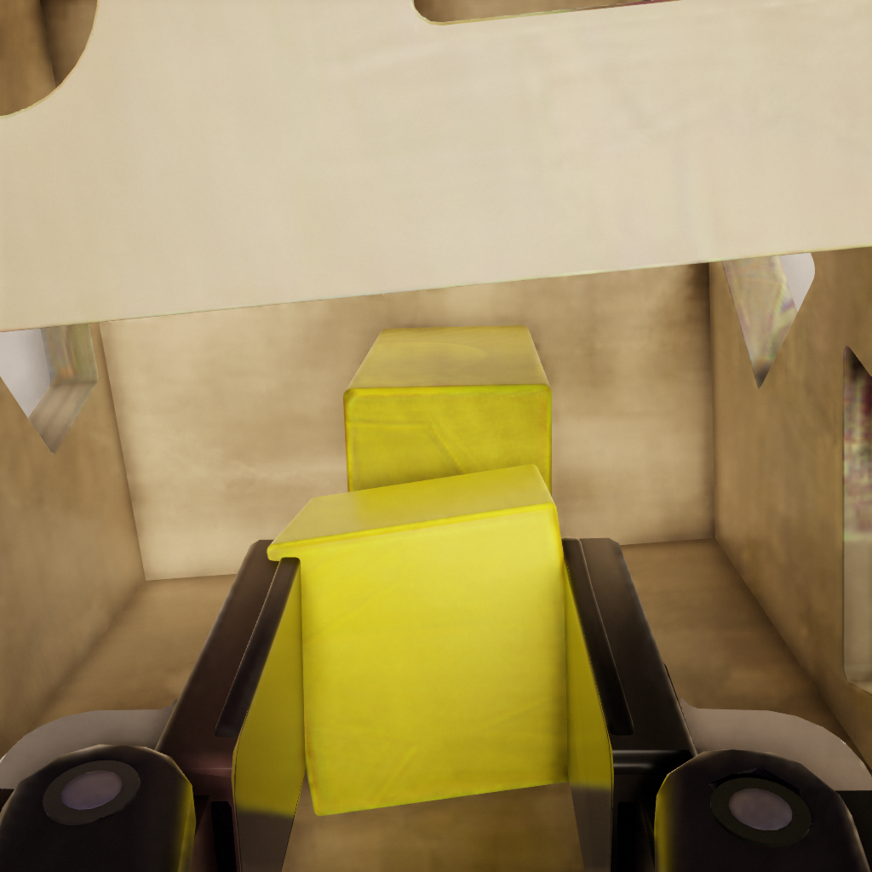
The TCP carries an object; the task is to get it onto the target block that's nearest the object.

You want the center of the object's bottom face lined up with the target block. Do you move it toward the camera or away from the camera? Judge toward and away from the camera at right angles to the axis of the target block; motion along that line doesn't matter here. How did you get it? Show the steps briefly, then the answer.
Leading end at (440, 589), target block at (449, 487)
Gap along the axis ≈ 15.0 mm
Pushed straight on, it lands at (443, 546)
Its miss has a component of 59.5 px away from the camera
Scale that way ≈ 6.62 px/mm
Offset = 59.5 / 6.62 = 9.0 mm
Answer: Toward

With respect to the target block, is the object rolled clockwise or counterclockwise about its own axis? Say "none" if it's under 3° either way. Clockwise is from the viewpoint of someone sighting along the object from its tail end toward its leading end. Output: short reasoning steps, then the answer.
Across its leading end, its midline runs from (328, 606) to (552, 572)
Matched to the target block, that would run from (326, 591) to (554, 587)
So it's rolled about 8° counterclockwise
Answer: Counterclockwise

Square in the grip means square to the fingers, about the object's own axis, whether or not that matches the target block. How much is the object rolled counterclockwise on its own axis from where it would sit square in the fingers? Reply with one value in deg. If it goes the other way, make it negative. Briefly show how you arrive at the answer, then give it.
Across its leading end, its midline runs from (328, 606) to (552, 572)
Square in the fingers, that would run from (326, 589) to (554, 590)
So it's rolled about 9° counterclockwise
Answer: 9

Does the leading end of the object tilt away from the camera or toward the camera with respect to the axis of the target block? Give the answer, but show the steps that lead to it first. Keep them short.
Leading end at (440, 589)
20 mm back along its center line: (435, 639)
If it were straight, that would be at (434, 664)
The difference has a component of 24.2 px toward the camera
At about 8.33 px/mm, that's 24.2 / 8.33 = 2.9 mm
Its tail end leans asin(2.9 / 20) = 8° that way, so its leading end points away from the camera
Answer: Away

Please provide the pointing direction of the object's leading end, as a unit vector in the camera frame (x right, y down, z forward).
[0.03, -0.12, 0.99]

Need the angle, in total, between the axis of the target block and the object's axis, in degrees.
8°
